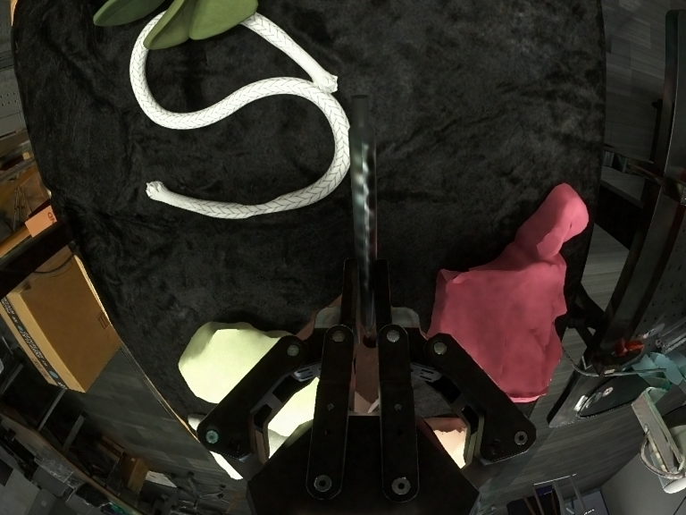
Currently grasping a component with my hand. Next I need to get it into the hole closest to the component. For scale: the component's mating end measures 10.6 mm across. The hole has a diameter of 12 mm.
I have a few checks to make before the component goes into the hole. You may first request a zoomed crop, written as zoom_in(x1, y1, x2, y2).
zoom_in(320, 280, 420, 380)
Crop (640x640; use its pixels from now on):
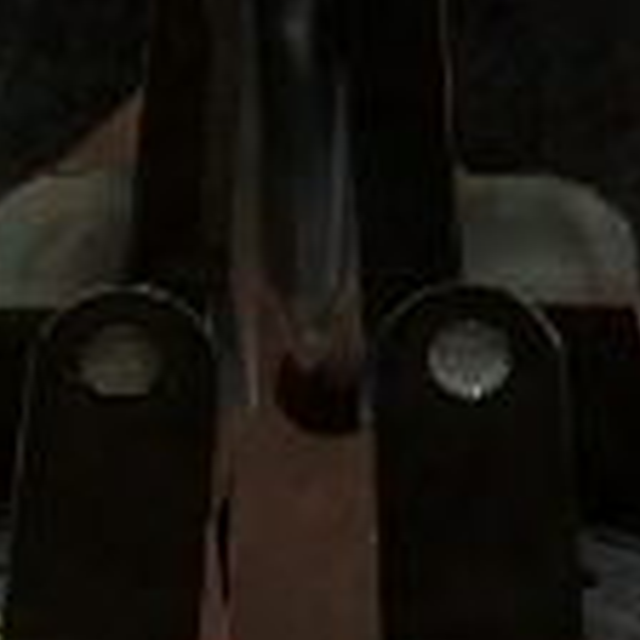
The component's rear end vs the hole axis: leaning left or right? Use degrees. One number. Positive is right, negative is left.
-7.6
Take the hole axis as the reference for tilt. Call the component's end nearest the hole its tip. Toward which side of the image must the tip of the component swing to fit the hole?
Left
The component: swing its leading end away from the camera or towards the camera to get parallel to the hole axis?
Away
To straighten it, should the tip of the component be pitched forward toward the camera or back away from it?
The tip should be pitched back away from the camera.
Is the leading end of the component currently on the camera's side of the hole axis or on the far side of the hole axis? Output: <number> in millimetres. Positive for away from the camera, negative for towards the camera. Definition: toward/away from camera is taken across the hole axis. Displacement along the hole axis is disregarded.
-4
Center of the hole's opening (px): (330, 385)
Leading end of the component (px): (310, 362)
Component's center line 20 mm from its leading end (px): (307, 242)
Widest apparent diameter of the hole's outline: 114 px
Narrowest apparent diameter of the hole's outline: 103 px
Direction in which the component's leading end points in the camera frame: [0.07, 0.73, 0.68]
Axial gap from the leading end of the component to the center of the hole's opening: 15 mm
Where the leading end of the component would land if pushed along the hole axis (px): (297, 416)
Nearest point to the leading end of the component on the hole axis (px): (344, 329)
